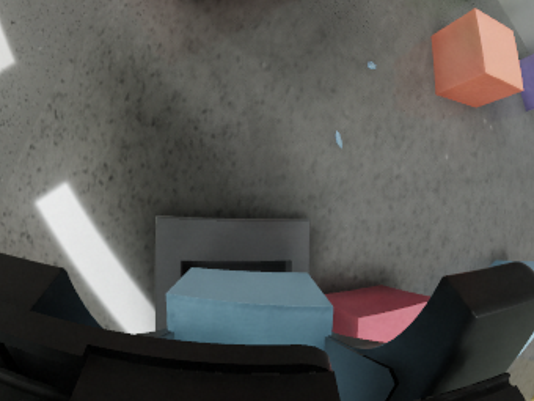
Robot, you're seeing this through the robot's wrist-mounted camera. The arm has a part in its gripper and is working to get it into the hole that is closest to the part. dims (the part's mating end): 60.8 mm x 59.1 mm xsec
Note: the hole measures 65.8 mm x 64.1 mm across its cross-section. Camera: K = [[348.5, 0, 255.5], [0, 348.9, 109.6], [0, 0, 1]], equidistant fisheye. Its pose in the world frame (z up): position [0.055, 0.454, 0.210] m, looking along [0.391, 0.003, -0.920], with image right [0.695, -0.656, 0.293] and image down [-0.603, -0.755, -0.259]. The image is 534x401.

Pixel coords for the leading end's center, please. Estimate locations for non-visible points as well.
x=247, y=322

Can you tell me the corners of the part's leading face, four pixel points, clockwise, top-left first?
x=191, y=267, x=307, y=271, x=301, y=370, x=190, y=366

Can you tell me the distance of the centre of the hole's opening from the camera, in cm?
21.2 cm

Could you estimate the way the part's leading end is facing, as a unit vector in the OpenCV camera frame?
[-0.01, 0.27, 0.96]

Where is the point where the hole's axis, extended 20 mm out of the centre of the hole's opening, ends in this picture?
x=247, y=323

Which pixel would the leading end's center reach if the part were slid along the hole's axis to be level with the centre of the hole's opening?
x=238, y=312

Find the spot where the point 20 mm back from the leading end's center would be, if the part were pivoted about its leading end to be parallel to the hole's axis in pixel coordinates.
x=259, y=335

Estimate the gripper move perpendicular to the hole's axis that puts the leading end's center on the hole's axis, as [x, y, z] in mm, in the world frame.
[-0.5, 0.1, 0.0]

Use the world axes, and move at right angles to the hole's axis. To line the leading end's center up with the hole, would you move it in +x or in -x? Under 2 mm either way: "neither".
neither

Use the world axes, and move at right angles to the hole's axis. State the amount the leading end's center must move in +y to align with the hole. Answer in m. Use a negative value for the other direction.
0.0001

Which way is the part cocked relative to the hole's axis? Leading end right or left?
right

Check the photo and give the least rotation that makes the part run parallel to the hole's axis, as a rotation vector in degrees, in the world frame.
[11, 12, 0]

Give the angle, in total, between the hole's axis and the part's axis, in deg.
16 degrees
